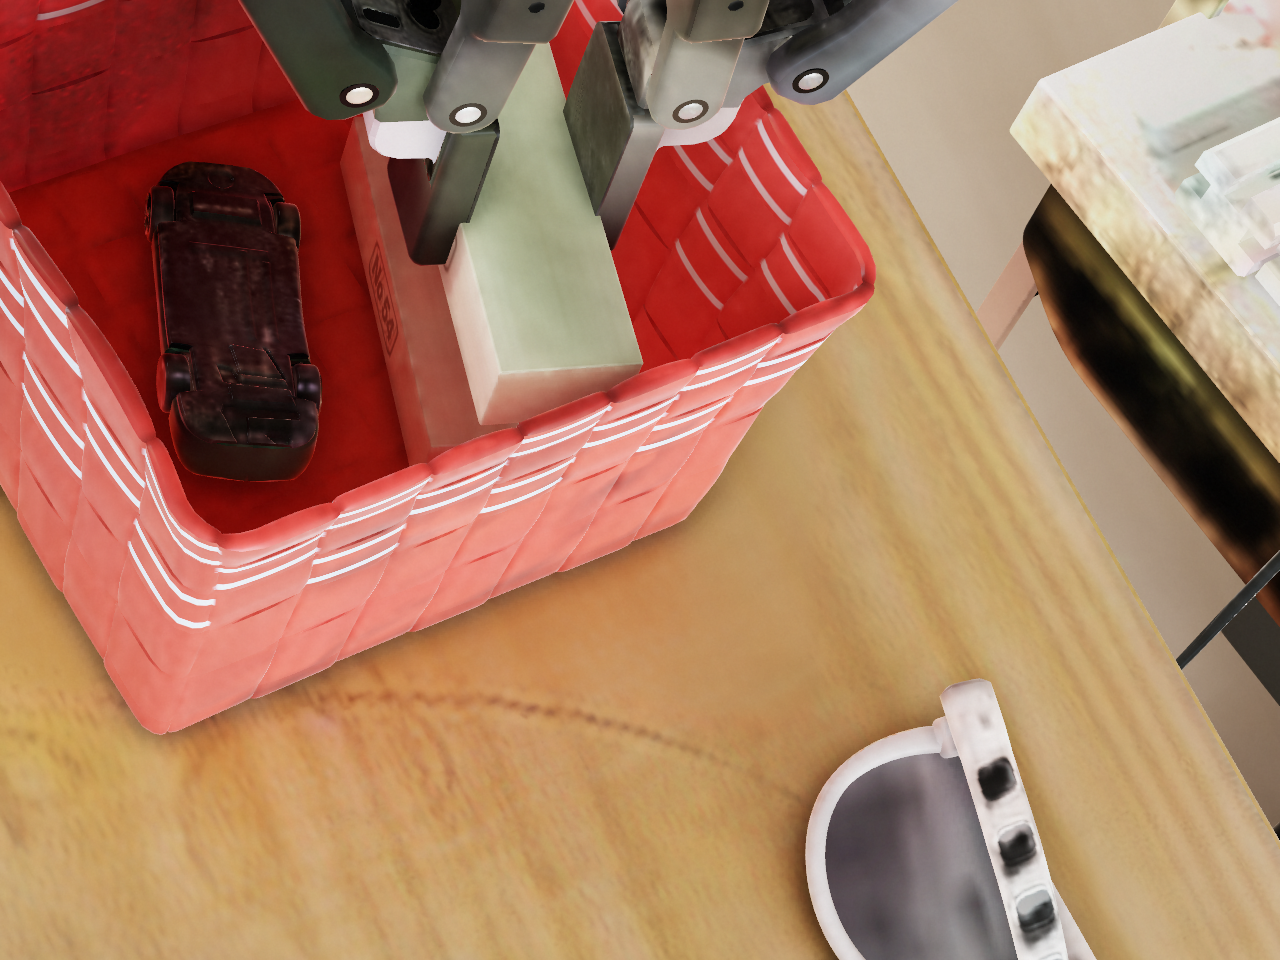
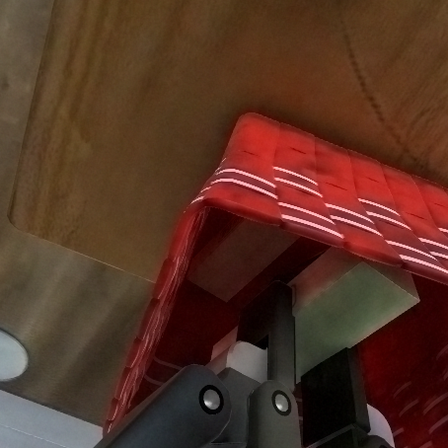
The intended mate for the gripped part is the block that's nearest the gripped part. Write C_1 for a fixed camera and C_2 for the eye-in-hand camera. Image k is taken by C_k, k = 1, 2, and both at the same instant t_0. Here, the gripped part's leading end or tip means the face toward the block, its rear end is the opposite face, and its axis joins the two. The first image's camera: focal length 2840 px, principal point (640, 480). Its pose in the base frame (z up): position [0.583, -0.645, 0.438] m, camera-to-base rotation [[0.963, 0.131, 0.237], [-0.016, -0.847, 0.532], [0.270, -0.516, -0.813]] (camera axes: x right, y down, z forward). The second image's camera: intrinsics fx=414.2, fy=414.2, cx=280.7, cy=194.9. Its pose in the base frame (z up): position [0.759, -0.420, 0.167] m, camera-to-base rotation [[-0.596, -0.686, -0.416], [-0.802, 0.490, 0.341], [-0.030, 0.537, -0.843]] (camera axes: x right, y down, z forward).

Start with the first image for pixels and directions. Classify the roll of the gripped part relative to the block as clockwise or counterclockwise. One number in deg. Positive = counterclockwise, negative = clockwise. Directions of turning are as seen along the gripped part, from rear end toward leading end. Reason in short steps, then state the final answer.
Across its leading end, its midline runs from (429, 235) to (566, 228)
Matched to the block, that would run from (429, 234) to (566, 228)
So it's rolled about 1° counterclockwise
=> 1
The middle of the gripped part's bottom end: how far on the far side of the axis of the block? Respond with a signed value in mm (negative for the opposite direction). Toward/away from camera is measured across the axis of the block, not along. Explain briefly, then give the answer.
The first image: leading end at (498, 231), block at (455, 273)
The second image: leading end at (302, 308), block at (251, 248)
Let g be the gap along the axis, d the offset away from the first image's camera, and s the offset to the right in the first image
s ≈ 4.4 mm
In the first image it looks 9.0 mm out along the axis: 0.61 g + 0.79 d - 0.01 s = 9.0
In the second image it looks 20.4 mm across the axis (right is positive): -0.87 d - 0.49 s = 20.4
Solving: g = 48.4 mm, d = -25.9 mm
=> -25.9
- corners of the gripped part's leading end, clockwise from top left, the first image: (383, 57), (516, 53), (620, 416), (479, 426)
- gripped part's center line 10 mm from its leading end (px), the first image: (511, 195)
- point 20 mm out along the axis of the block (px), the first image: (479, 209)
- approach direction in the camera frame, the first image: [-0.27, 0.52, 0.81]
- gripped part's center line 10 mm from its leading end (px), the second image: (303, 332)
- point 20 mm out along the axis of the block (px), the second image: (247, 278)
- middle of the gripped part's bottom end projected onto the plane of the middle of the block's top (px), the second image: (301, 226)
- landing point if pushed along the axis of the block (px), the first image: (437, 386)
